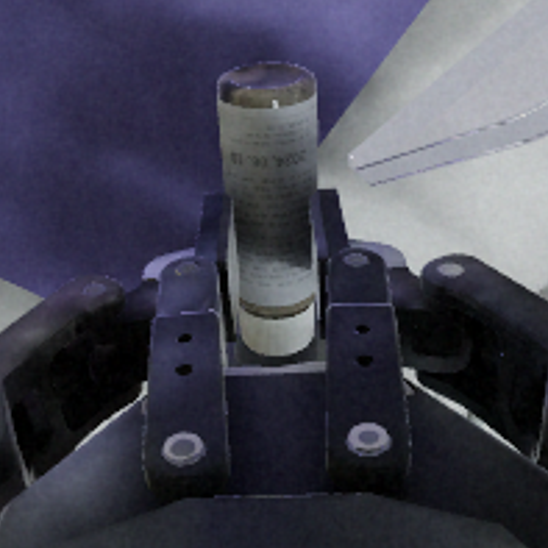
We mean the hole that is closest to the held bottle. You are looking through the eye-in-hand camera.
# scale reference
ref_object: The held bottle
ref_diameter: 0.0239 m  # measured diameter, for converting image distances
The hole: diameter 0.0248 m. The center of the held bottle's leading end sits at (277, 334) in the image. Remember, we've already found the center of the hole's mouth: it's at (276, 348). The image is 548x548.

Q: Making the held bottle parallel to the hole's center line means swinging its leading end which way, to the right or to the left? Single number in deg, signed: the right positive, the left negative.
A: 0

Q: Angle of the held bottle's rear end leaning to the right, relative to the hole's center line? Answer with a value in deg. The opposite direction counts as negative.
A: 0

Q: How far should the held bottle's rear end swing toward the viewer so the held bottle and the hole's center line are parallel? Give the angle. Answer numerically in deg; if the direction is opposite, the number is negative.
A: +7

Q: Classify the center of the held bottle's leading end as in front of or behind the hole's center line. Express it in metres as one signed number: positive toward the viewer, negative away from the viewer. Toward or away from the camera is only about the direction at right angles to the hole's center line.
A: -0.0006

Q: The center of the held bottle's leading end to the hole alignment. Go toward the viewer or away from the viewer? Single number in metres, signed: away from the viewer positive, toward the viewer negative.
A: -0.0006

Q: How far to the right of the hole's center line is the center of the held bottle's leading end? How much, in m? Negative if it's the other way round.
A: +0.0005

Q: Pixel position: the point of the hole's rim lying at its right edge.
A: (318, 347)

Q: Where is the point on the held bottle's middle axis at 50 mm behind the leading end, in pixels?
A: (270, 179)

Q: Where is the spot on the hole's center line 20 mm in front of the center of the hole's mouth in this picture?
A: (274, 298)

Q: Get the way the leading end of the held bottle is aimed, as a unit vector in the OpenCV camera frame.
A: [0.05, 0.83, 0.56]

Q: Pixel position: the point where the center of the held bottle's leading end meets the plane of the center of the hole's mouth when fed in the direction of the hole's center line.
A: (278, 346)

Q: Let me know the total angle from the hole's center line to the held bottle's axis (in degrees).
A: 7 degrees
